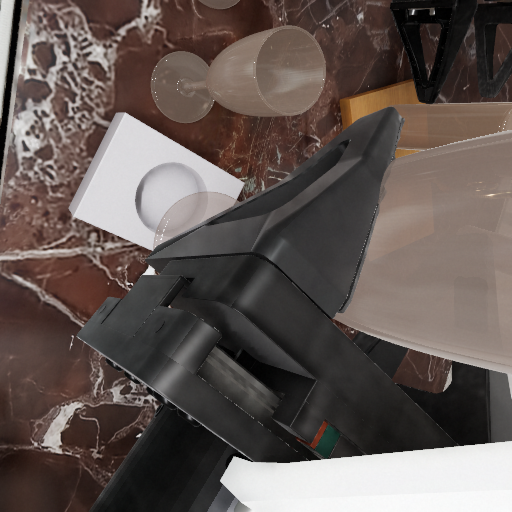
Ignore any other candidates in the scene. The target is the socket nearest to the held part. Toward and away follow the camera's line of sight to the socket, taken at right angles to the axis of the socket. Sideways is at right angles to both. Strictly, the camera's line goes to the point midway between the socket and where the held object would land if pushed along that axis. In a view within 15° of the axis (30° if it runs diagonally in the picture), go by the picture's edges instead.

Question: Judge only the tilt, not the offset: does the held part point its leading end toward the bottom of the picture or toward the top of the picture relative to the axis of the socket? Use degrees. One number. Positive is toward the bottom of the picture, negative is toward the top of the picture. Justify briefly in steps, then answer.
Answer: Leading end at (210, 249)
50 mm back along its center line: (246, 250)
If it were straight, that would be at (246, 274)
The difference has a component of 21.2 px toward the top of the picture
At about 2.01 px/mm, that's 21.2 / 2.01 = 10.5 mm
Its back end leans asin(10.5 / 50) = 12° that way, so its leading end points toward the bottom of the picture
Final answer: 12

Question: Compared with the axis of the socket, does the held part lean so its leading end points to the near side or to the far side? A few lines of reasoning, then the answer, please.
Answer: Leading end at (210, 249)
50 mm back along its center line: (246, 250)
If it were straight, that would be at (246, 274)
The difference has a component of 11.2 px to the near side
At about 1.73 px/mm, that's 11.2 / 1.73 = 6.5 mm
Its back end leans asin(6.5 / 50) = 7° that way, so its leading end points to the far side
Final answer: Far side

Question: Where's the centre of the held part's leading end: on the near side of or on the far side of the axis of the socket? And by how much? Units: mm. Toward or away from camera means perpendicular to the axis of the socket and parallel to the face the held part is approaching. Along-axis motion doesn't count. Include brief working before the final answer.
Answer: Leading end at (210, 249), socket at (172, 200)
Gap along the axis ≈ 188.6 mm
Pushed straight in, it lands at (137, 199)
Its miss has a component of 30.8 px to the near side
Scale that way ≈ 1.03 px/mm
Offset = 30.8 / 1.03 = 29.9 mm
Final answer: Near side, 29.9 mm
